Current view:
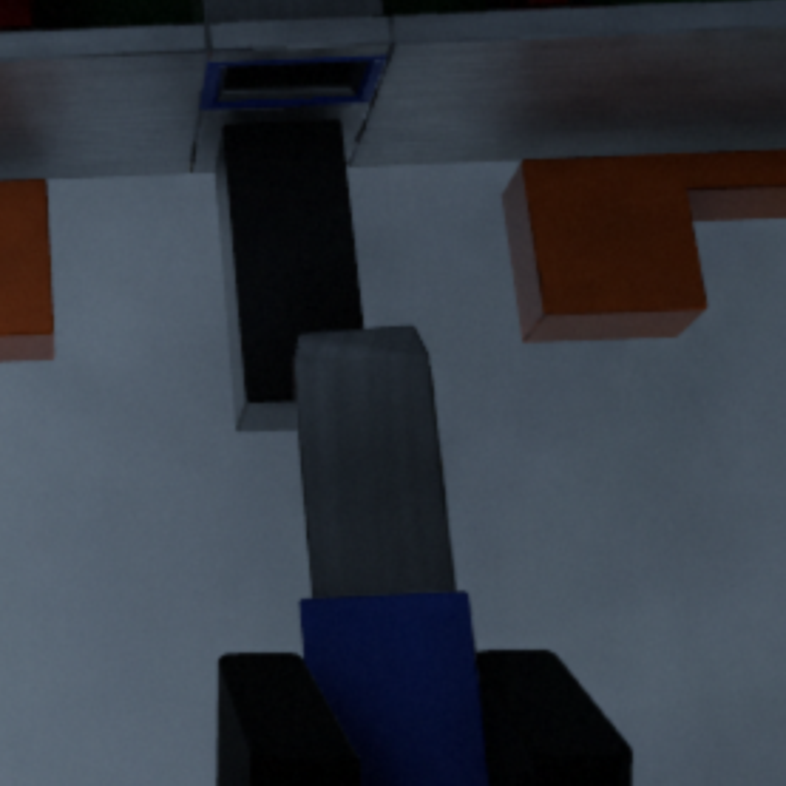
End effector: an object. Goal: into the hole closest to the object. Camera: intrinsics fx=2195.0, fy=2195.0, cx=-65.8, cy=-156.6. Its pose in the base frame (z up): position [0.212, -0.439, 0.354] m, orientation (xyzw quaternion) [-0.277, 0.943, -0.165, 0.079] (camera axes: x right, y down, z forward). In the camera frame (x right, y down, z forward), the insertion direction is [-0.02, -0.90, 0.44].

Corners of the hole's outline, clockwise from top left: [227, 68], [366, 63], [354, 99], [220, 103]
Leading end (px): [359, 337]
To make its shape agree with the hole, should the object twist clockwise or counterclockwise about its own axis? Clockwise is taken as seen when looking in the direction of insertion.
Clockwise
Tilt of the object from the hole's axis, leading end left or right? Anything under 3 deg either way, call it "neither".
neither
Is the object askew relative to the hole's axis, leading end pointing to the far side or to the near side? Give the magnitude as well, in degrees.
Far side, 1 deg
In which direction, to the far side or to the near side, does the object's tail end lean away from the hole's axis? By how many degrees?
Near side, 1 deg
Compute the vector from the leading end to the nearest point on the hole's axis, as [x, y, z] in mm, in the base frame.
[2.9, 2.3, -2.4]
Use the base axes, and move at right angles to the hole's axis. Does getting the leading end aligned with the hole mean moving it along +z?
No
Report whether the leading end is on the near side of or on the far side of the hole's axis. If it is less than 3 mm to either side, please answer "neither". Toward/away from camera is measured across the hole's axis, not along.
neither
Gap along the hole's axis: 25.3 mm
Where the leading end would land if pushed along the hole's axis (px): [332, 74]
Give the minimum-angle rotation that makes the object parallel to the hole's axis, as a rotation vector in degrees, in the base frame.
[0, 0, 0]
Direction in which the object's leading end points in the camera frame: [-0.01, -0.90, 0.45]
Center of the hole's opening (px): [292, 83]
